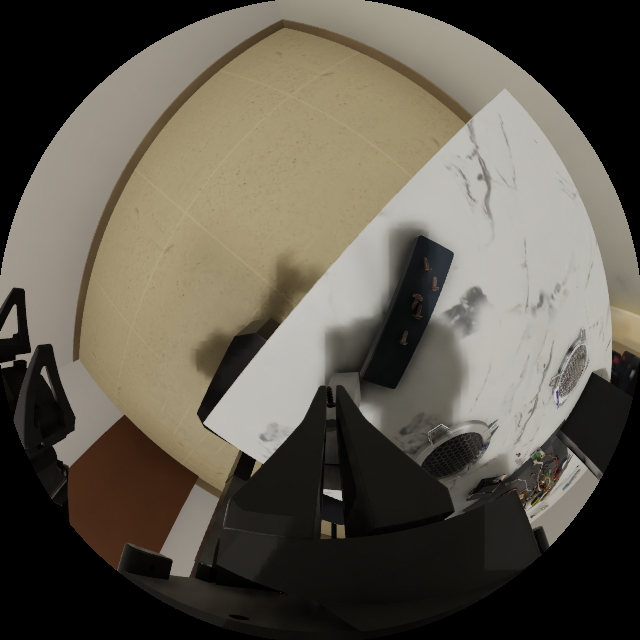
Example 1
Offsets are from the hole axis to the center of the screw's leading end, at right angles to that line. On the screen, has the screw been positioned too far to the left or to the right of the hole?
It has been positioned too far to the right.
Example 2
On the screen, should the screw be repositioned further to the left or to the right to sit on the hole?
It should be repositioned further to the left.
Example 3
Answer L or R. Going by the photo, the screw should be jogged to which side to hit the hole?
L
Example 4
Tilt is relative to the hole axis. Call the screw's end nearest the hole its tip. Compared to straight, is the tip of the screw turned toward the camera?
Yes
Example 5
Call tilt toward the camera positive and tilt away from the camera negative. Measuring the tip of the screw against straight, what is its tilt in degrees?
+19.6°
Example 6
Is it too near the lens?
Yes
